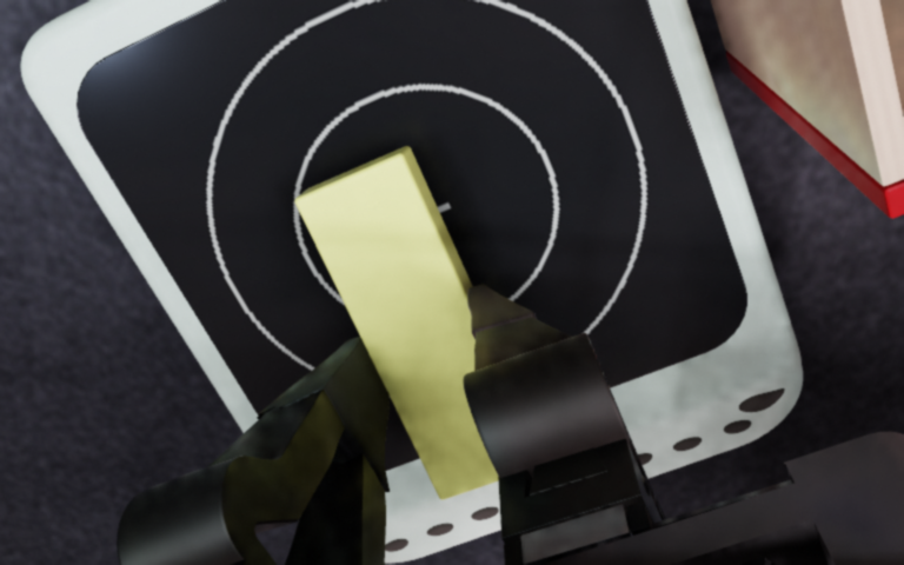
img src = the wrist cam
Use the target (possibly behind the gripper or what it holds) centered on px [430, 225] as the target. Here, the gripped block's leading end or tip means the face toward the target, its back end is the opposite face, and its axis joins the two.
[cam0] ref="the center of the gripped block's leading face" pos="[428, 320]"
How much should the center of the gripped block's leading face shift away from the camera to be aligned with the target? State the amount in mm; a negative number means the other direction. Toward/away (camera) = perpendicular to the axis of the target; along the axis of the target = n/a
-20
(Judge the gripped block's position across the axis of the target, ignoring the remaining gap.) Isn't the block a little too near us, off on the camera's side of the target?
No
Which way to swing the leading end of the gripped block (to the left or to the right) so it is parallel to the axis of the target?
left
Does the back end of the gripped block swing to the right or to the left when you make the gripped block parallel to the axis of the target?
right
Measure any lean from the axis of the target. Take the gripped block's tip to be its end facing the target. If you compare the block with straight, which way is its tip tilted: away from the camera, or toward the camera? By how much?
Away from the camera, 6 degrees
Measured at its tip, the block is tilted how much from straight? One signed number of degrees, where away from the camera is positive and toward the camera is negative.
+6°
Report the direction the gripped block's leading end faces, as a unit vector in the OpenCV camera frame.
[0.09, -0.30, 0.95]
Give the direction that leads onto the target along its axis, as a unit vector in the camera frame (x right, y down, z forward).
[0.01, -0.41, 0.91]
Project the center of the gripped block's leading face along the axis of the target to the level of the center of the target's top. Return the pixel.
[429, 300]
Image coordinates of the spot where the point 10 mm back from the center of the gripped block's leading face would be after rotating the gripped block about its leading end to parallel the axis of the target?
[427, 340]
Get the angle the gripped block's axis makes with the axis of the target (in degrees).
8
